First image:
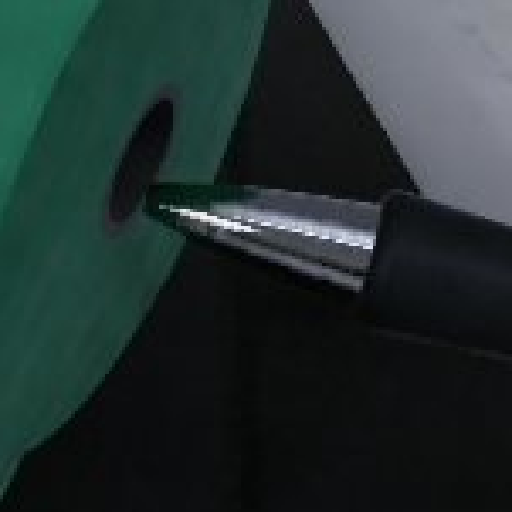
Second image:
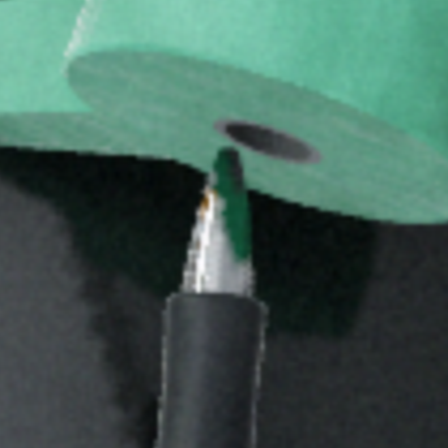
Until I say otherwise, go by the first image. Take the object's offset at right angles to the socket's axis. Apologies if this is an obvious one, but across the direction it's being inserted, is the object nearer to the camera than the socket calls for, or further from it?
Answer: nearer
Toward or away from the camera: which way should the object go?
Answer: Away from the camera
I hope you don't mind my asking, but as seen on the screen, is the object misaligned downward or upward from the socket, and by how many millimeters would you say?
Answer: Downward, 2.6 mm
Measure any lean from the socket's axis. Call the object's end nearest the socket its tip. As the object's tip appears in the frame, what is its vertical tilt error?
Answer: Tip tilted down
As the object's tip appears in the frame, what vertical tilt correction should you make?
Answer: Tip tilted up
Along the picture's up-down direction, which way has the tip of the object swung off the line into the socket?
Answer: Downward
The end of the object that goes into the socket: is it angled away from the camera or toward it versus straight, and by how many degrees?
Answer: Toward the camera, 10°
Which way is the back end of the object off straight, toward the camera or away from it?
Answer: Away from the camera, by 10°.
